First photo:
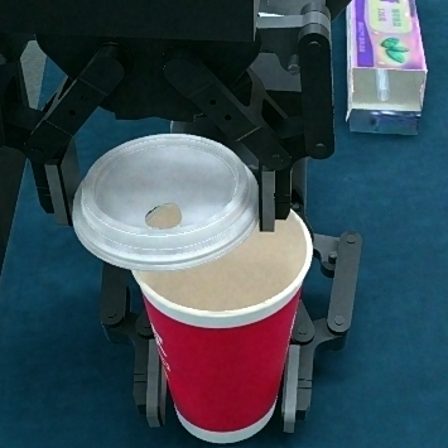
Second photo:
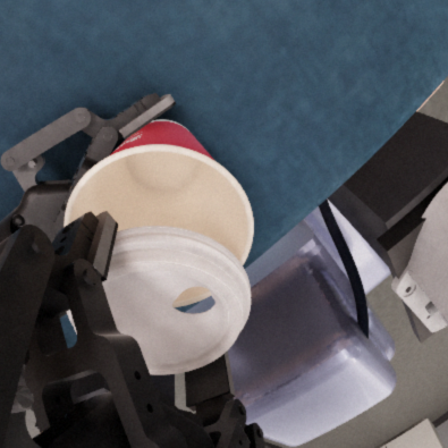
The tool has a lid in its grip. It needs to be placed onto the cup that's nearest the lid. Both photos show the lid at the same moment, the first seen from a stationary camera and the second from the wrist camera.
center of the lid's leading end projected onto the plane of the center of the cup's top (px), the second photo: (157, 296)
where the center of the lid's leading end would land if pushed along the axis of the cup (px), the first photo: (169, 214)
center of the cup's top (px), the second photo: (158, 239)
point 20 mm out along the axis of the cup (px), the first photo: (221, 211)
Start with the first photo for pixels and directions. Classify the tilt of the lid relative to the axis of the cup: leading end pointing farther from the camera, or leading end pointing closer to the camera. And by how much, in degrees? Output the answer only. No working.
closer, 1 degree
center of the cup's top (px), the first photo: (222, 245)
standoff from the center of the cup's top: 5.3 mm
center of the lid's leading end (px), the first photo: (168, 205)
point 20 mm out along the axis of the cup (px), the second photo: (156, 269)
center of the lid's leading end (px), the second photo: (157, 304)
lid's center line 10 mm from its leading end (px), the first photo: (167, 188)
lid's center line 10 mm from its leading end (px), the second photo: (156, 320)
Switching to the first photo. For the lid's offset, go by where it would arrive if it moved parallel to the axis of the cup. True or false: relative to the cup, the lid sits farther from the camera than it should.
True
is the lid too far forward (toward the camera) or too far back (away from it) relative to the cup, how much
too far back, 21.8 mm
